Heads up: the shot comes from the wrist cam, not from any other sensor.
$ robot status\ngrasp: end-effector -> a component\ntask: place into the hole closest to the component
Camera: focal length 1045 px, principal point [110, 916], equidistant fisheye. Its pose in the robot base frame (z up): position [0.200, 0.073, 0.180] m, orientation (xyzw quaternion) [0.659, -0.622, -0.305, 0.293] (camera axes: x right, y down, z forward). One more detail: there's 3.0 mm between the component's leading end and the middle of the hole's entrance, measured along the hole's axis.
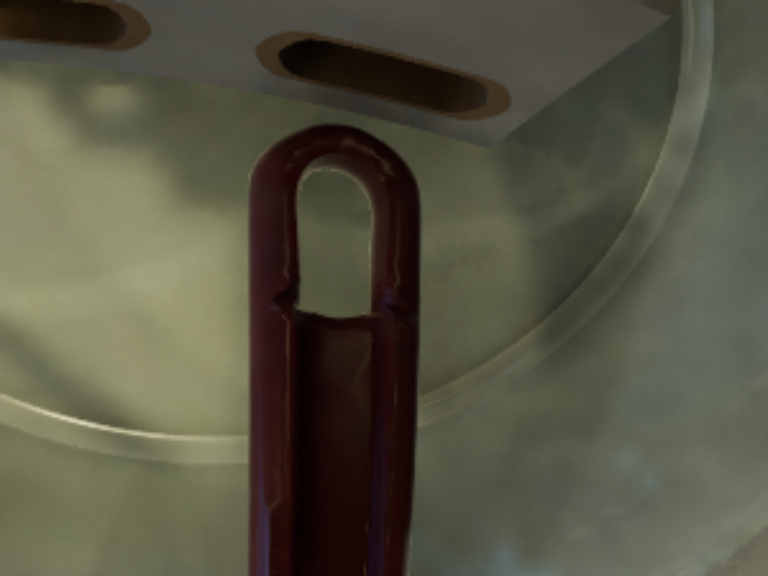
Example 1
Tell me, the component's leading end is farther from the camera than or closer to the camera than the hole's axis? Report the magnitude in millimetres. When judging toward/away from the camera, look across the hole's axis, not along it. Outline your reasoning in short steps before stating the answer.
Leading end at [334, 125], hole at [384, 76]
Gap along the axis ≈ 3.0 mm
Pushed straight in, it lands at [337, 103]
Its miss has a component of 34.8 px farther from the camera
Scale that way ≈ 3.18 px/mm
Offset = 34.8 / 3.18 = 10.9 mm
Answer: 10.9 mm farther

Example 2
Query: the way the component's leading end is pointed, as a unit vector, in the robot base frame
[0.91, 0.05, -0.41]

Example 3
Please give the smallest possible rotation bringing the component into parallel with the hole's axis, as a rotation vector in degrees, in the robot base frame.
[-3, 2, -7]

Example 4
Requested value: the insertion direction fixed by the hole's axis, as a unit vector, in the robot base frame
[0.90, -0.09, -0.44]

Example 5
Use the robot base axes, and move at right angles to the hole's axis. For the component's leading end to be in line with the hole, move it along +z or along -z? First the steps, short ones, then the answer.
Move right ≈ 4.7 mm, along [-0.01, -0.98, 0.18]
Move farther from the camera ≈ -11.0 mm, along [-0.45, -0.16, -0.88]
z: 4.7 × 0.18 + -11.0 × -0.88 = 10.5 mm
Answer: +z

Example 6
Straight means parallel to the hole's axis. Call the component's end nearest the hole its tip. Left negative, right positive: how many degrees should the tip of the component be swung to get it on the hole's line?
8°

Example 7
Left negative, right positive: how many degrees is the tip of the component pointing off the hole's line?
-8°

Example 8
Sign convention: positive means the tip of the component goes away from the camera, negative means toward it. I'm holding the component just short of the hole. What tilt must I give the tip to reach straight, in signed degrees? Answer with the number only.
3

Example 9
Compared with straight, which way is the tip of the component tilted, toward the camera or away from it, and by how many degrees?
Toward the camera, 3°

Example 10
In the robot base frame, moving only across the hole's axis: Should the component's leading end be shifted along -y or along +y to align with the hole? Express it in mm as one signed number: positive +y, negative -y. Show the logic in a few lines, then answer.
Move right ≈ 4.7 mm, along [-0.01, -0.98, 0.18]
Move farther from the camera ≈ -11.0 mm, along [-0.45, -0.16, -0.88]
y: 4.7 × -0.98 + -11.0 × -0.16 = -2.8 mm
Answer: -2.8
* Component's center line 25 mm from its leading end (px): [334, 323]
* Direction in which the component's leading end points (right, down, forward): [0.00, -0.90, -0.43]
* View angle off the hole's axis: 66°
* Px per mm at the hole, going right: 9.5
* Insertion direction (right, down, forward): [0.14, -0.90, -0.41]
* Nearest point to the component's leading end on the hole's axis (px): [381, 99]
